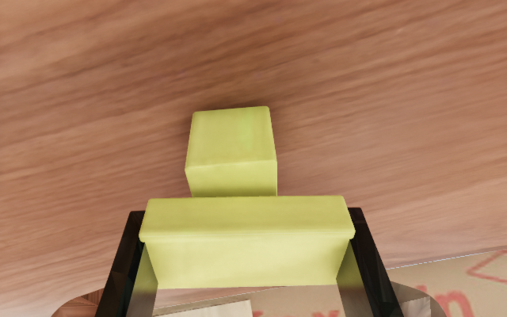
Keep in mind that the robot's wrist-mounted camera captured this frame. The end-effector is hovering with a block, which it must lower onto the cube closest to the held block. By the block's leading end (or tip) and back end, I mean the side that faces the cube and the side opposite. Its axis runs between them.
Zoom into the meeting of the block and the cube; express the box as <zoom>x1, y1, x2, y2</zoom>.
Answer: <zoom>80, 17, 380, 317</zoom>
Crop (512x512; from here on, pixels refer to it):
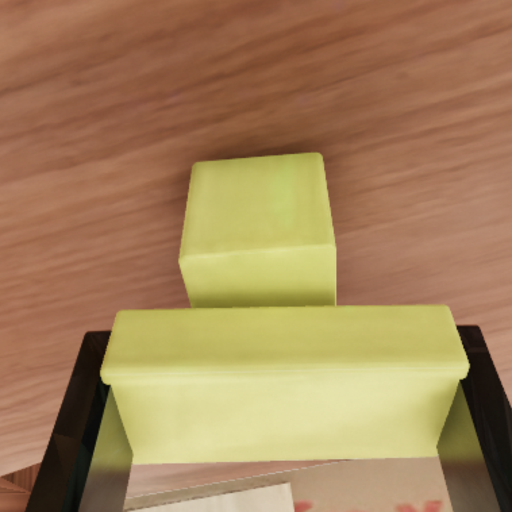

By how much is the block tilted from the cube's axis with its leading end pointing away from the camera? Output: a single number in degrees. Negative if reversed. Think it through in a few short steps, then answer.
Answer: If it were straight, the block would be seen about 55° from end-on
It's seen about 51° from end-on
Its back end leans 55 - 51 = 4° toward the camera, so its leading end points away from the camera
=> 4

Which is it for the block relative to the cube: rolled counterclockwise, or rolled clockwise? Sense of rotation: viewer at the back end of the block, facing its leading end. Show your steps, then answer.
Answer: Across its leading end, its midline runs from (130, 357) to (435, 352)
Matched to the cube, that would run from (133, 366) to (437, 343)
So it's rolled about 5° clockwise
=> Clockwise

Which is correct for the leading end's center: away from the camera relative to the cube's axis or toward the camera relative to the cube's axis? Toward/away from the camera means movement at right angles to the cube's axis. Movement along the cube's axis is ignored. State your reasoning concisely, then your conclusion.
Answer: Leading end at (284, 354), cube at (264, 304)
Gap along the axis ≈ 6.6 mm
Pushed straight on, it lands at (283, 328)
Its miss has a component of 24.3 px away from the camera
Scale that way ≈ 3.15 px/mm
Offset = 24.3 / 3.15 = 7.7 mm
=> Away

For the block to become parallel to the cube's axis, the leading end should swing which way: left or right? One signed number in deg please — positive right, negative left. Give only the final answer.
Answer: 0

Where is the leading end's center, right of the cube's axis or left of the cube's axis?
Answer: Right

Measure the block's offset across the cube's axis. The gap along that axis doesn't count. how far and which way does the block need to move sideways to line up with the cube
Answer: 3.9 mm left
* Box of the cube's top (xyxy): [172, 244, 340, 353]
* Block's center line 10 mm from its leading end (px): (285, 397)
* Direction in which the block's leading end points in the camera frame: [-0.03, -0.64, 0.77]
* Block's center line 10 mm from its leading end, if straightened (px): (285, 400)
